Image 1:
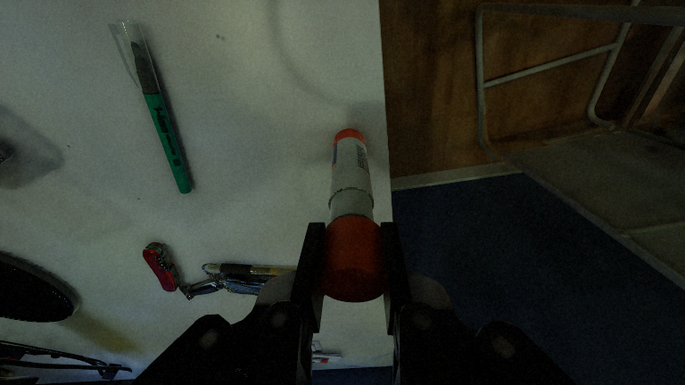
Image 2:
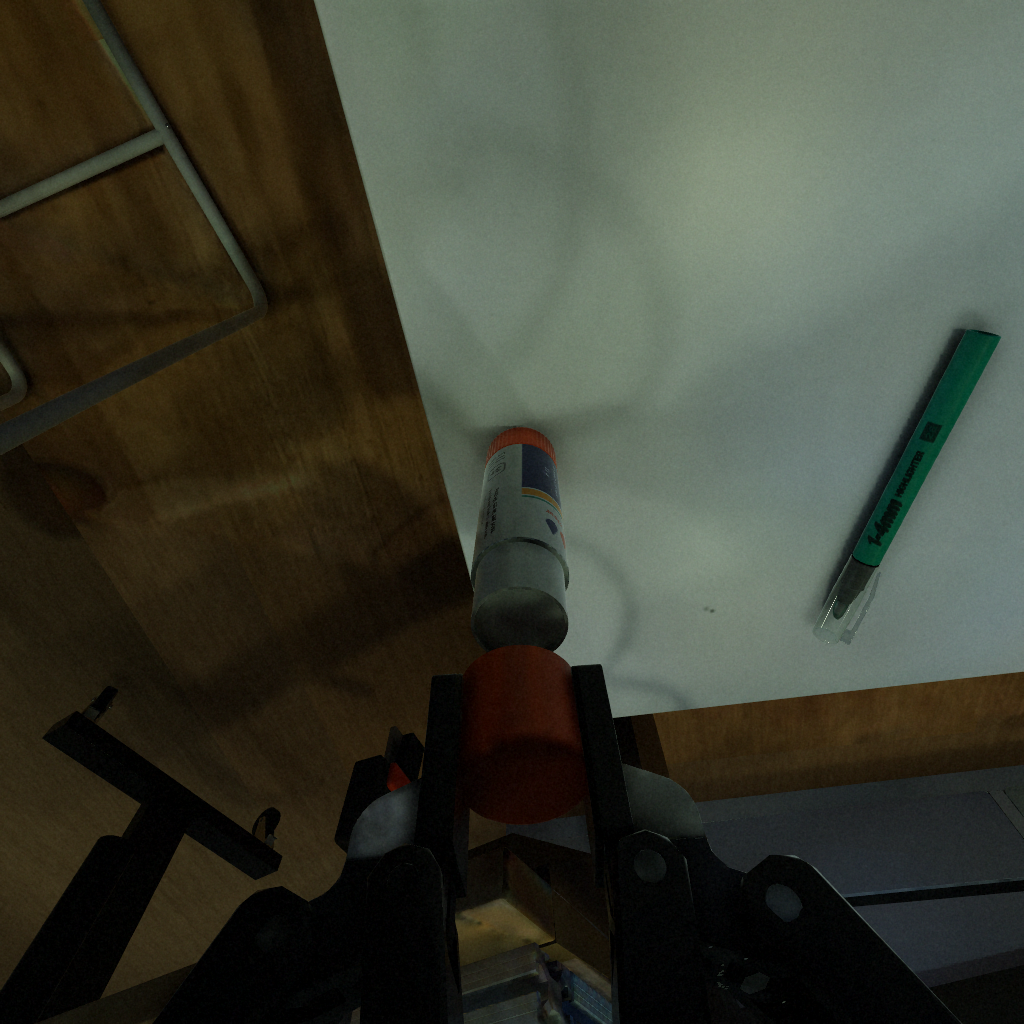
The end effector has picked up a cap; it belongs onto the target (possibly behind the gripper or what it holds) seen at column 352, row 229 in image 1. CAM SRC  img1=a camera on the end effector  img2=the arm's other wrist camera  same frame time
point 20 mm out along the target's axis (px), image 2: (518, 687)
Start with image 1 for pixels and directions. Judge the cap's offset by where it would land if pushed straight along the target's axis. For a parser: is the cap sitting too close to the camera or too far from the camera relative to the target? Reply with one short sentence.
It is too close to the camera.
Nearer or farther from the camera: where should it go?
farther
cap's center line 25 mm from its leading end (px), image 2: (524, 783)
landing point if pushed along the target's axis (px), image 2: (519, 652)
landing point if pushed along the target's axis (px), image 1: (352, 217)
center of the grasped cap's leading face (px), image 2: (518, 689)
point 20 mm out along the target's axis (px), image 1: (353, 261)
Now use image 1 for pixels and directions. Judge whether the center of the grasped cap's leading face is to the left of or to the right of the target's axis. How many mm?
right, 1 mm
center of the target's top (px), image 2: (519, 625)
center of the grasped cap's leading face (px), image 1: (353, 236)
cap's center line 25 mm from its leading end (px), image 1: (352, 287)
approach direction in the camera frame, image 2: [0.02, -0.50, 0.87]
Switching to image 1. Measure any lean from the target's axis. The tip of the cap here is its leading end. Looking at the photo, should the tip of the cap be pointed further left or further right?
It should be pointed further left.
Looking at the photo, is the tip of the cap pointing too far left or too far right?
It's pointing too far right.
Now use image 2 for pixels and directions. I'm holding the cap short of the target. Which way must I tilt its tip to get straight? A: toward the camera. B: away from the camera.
A
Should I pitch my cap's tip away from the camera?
No.
